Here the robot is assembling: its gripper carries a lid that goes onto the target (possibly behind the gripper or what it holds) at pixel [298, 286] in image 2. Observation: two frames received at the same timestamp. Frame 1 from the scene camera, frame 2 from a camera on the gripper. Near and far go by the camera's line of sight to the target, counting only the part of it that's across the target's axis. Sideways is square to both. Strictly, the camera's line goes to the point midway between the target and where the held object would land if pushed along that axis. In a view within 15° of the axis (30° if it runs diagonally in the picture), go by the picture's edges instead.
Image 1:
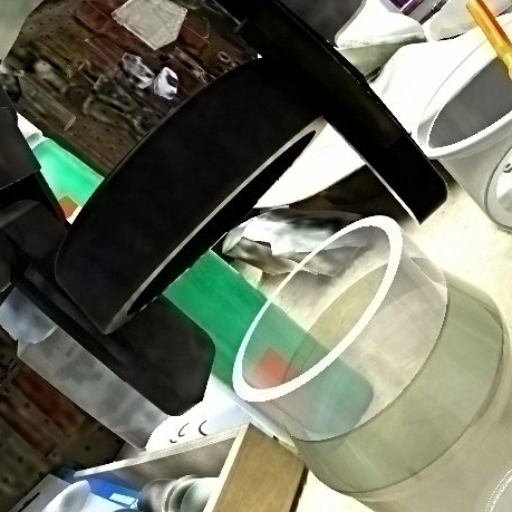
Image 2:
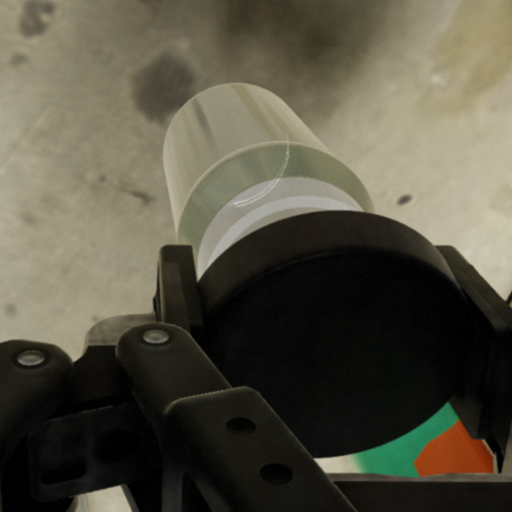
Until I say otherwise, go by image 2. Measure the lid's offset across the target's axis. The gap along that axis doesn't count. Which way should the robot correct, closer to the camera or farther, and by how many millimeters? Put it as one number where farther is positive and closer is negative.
+3 mm
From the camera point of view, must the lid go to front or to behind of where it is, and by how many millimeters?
To behind, 3 mm
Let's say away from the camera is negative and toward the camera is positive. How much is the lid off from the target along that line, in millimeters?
+3 mm
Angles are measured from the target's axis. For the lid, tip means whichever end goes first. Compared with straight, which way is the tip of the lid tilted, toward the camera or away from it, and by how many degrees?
Toward the camera, 11°
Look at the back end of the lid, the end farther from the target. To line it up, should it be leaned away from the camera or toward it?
Toward it
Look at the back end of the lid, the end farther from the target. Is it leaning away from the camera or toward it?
Away
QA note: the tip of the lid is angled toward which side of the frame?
Right
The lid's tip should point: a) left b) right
a
